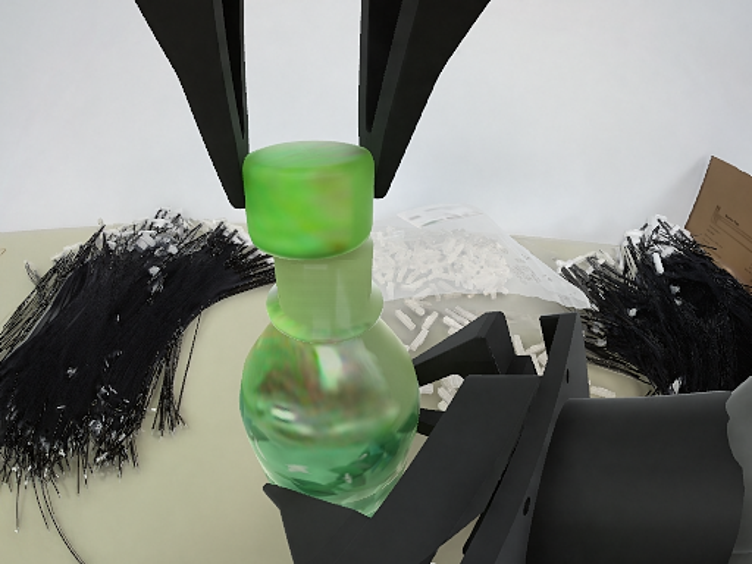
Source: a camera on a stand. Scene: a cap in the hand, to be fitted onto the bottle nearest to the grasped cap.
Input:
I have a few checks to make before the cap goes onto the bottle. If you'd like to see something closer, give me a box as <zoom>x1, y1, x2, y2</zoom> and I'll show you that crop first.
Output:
<zoom>210, 160, 410, 360</zoom>
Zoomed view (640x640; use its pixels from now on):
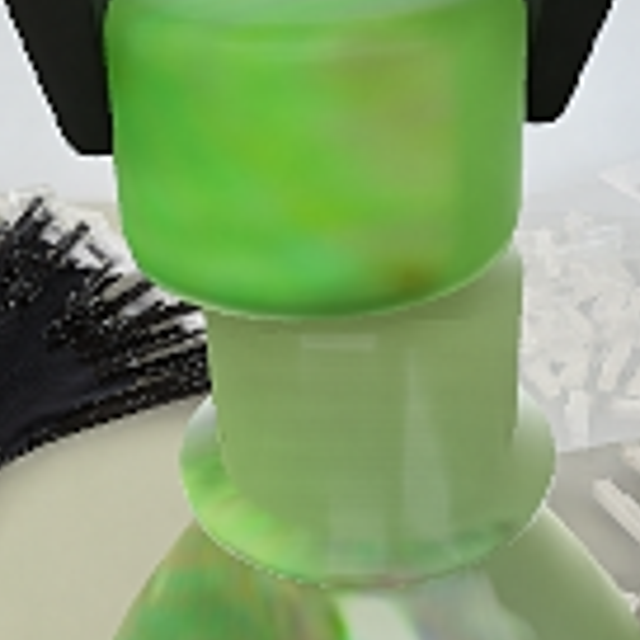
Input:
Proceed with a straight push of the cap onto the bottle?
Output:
No. Shift the cap 2.9 mm to the right and 3.4 mm toward the viewer. Then guide it straight on.
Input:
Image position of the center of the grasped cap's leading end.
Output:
(321, 219)
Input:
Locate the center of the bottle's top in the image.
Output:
(361, 261)
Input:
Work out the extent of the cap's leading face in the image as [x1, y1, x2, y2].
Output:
[125, 143, 518, 323]
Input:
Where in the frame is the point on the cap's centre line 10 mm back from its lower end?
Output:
(317, 95)
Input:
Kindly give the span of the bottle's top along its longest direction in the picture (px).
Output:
323
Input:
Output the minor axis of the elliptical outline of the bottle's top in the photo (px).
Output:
158
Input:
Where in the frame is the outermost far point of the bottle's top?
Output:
(358, 191)
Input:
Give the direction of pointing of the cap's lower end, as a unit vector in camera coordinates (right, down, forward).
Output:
[-0.05, 0.82, 0.57]
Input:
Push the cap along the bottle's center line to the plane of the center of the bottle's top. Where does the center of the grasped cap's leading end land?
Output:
(322, 241)
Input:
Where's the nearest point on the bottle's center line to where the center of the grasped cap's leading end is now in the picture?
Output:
(361, 239)
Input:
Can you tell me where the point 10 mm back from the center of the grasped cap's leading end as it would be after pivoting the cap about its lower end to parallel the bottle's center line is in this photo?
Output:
(319, 95)
